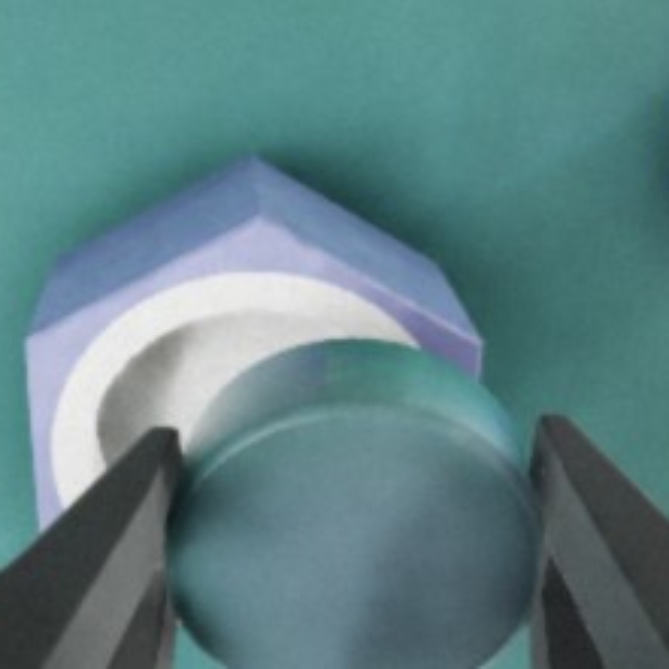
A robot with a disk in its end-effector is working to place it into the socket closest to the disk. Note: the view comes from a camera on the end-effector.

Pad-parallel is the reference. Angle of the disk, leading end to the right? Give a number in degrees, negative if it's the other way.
-1
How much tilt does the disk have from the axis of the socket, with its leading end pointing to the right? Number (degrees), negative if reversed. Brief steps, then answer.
Leading end at [353, 494]
10 mm back along its center line: [353, 546]
If it were straight, that would be at [365, 545]
The difference has a component of 12.1 px to the left
At about 9.78 px/mm, that's 12.1 / 9.78 = 1.2 mm
Its tail end leans asin(1.2 / 10) = 7° that way, so its leading end points to the right
Final answer: 7
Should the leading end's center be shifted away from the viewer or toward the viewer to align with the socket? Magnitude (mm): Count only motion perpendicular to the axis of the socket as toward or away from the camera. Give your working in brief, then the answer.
Leading end at [353, 494], socket at [254, 461]
Gap along the axis ≈ 11.7 mm
Pushed straight in, it lands at [340, 443]
Its miss has a component of 4.4 px toward the viewer
Scale that way ≈ 7.18 px/mm
Offset = 4.4 / 7.18 = 0.6 mm
Final answer: 0.6 mm away
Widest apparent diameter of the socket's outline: 327 px
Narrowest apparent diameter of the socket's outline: 281 px
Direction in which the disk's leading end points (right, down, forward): [0.00, -0.28, 0.96]
